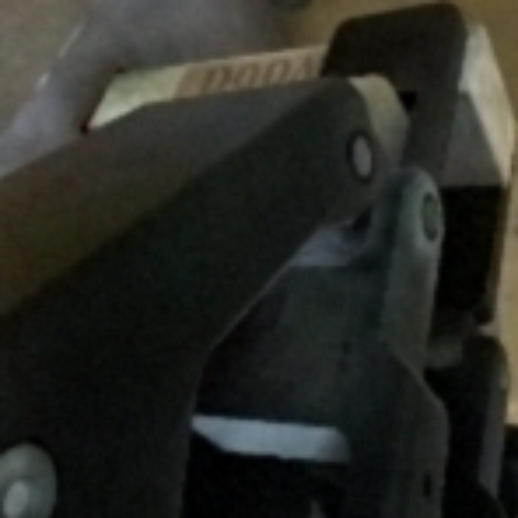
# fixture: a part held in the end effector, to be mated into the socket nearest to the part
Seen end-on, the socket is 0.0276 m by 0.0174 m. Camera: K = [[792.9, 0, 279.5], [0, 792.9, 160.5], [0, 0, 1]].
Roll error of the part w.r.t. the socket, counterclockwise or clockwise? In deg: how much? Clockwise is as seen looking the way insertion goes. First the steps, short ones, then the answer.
Across its leading end, its midline runs from (120, 166) to (146, 113)
Matched to the socket, that would run from (120, 166) to (146, 112)
So it's rolled about 1° clockwise
Final answer: clockwise, 1°
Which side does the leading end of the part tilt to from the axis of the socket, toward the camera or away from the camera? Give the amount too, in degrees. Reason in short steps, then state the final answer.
If it were straight, the part would be seen about 46° from end-on
It's seen about 50° from end-on
Its back end leans 50 - 46 = 4° away from the camera, so its leading end points toward the camera
Final answer: toward, 4°
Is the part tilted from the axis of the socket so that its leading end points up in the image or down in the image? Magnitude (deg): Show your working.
Leading end at (133, 139)
50 mm back along its center line: (351, 121)
If it were straight, that would be at (343, 149)
The difference has a component of 28.7 px up in the image
At about 5.68 px/mm, that's 28.7 / 5.68 = 5.1 mm
Its back end leans asin(5.1 / 50) = 6° that way, so its leading end points down in the image
Final answer: down, 6°
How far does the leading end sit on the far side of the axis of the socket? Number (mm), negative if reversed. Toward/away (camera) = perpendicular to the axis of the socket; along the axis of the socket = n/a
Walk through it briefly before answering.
Leading end at (133, 139), socket at (136, 139)
Gap along the axis ≈ 1.6 mm
Pushed straight in, it lands at (128, 138)
Its miss has a component of 8.4 px toward the camera
Scale that way ≈ 3.35 px/mm
Offset = 8.4 / 3.35 = 2.5 mm
Final answer: -2.5
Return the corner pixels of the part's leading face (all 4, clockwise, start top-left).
(114, 73), (175, 149), (152, 202), (85, 127)
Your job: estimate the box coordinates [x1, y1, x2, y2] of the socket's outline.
[78, 65, 185, 210]
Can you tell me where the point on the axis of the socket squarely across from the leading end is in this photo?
(142, 140)
